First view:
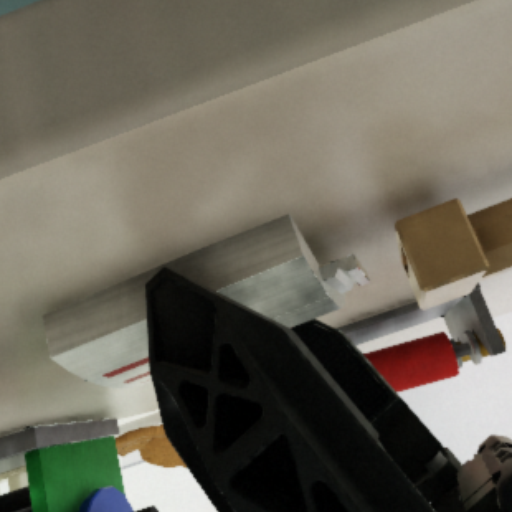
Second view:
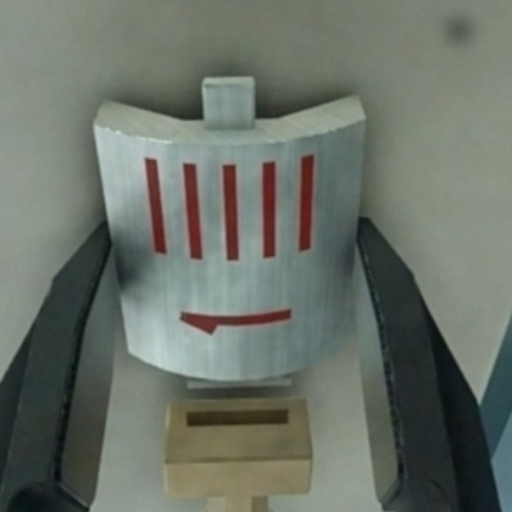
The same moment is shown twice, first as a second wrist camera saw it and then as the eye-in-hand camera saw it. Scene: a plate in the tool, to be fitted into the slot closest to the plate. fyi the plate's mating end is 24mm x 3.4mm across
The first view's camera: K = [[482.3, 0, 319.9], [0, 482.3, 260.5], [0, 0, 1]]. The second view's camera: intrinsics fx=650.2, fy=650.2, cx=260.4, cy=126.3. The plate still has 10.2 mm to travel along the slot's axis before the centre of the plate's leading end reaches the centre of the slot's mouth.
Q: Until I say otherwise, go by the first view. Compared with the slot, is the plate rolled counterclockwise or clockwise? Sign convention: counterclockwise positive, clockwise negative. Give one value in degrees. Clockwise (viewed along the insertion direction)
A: -1

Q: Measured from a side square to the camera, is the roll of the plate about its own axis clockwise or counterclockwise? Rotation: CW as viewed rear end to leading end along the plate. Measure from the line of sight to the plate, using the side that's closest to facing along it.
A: Counterclockwise

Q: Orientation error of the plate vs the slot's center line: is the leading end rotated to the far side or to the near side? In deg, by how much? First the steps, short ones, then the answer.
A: Leading end at (362, 269)
50 mm back along its center line: (183, 339)
If it were straight, that would be at (180, 335)
The difference has a component of 2.0 px to the far side
At about 1.68 px/mm, that's 2.0 / 1.68 = 1.2 mm
Its rear end leans asin(1.2 / 50) = 1° that way, so its leading end points to the near side
Answer: Near side, 1°
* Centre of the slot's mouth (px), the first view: (405, 262)
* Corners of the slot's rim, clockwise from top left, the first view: (400, 242), (406, 258), (408, 278), (403, 265)
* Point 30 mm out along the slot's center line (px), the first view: (291, 303)
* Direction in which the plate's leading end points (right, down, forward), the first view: [0.92, -0.37, -0.13]
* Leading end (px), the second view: (239, 381)
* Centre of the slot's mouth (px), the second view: (237, 417)
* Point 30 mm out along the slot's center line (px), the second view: (238, 325)
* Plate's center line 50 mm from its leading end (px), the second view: (233, 208)
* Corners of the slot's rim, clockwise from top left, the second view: (187, 411), (287, 409), (288, 423), (186, 426)
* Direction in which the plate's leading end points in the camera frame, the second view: [0.01, 0.87, 0.50]
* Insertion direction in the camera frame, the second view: [-0.02, 0.88, 0.48]
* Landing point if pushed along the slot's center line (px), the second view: (239, 410)
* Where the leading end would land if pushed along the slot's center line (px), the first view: (402, 254)

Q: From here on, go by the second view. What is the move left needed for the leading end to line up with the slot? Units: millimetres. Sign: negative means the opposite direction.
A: 0.4
